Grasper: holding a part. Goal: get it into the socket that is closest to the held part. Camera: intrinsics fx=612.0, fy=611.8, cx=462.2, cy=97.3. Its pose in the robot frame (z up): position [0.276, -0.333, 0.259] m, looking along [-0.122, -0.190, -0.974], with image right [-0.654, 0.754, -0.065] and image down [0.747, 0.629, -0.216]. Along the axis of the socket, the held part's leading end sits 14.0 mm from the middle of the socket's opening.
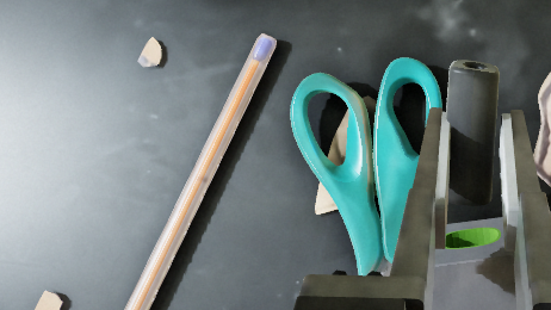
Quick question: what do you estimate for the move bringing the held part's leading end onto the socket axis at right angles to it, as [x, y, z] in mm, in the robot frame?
[1.4, 1.1, 5.3]

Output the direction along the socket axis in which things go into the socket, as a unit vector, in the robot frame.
[0.64, 0.70, -0.32]

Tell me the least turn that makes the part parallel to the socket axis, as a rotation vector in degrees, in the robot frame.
[12, -6, 11]

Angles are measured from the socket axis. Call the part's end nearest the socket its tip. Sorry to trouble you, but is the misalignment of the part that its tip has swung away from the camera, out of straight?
Yes

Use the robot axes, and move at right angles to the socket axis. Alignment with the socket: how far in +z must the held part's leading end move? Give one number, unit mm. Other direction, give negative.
5

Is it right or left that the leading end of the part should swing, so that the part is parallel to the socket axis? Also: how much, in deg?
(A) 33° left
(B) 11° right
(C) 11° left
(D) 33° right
B

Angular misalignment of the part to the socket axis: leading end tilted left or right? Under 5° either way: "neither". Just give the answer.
left

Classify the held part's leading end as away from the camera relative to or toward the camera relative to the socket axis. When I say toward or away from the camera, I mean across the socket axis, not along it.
away

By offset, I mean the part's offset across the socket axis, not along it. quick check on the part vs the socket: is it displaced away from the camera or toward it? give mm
away from the camera, 6 mm

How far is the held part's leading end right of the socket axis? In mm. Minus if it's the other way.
1

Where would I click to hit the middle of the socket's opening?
[470, 237]

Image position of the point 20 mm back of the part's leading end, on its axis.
[469, 144]

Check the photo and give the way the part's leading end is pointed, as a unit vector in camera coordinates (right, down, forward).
[-0.07, 0.94, 0.33]

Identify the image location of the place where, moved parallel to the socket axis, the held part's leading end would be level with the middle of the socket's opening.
[471, 232]

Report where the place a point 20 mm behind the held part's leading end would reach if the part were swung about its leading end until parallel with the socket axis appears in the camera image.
[458, 141]
